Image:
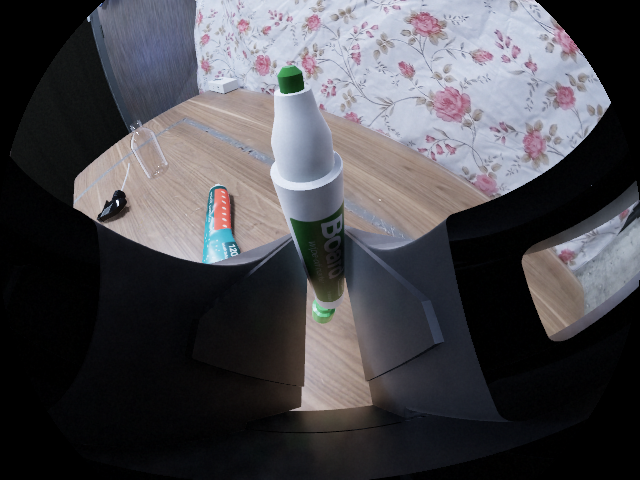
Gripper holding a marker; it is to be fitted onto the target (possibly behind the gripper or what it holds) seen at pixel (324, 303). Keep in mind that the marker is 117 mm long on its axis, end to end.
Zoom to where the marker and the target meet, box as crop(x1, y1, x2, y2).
crop(270, 240, 370, 340)
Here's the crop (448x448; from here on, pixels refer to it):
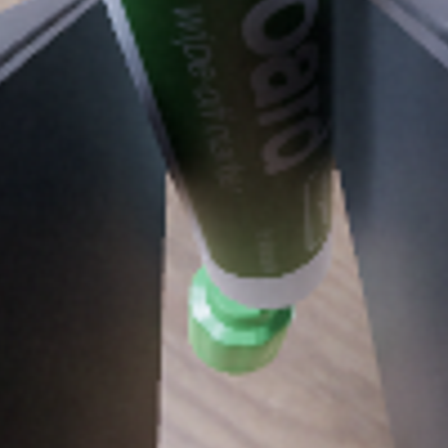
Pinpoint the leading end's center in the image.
(268, 248)
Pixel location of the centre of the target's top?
(245, 284)
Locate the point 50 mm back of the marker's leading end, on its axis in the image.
(233, 60)
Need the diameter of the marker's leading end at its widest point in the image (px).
130 px
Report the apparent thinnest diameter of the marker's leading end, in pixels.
120 px
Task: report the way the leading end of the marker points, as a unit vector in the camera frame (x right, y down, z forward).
[0.10, 0.55, 0.83]
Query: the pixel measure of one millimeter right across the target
6.6
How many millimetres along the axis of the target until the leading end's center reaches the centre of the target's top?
20.5 mm
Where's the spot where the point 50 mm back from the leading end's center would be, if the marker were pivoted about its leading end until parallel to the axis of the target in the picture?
(310, 63)
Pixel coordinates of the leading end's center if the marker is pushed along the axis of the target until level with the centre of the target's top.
(257, 292)
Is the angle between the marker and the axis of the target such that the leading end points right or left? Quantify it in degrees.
Right, 8°
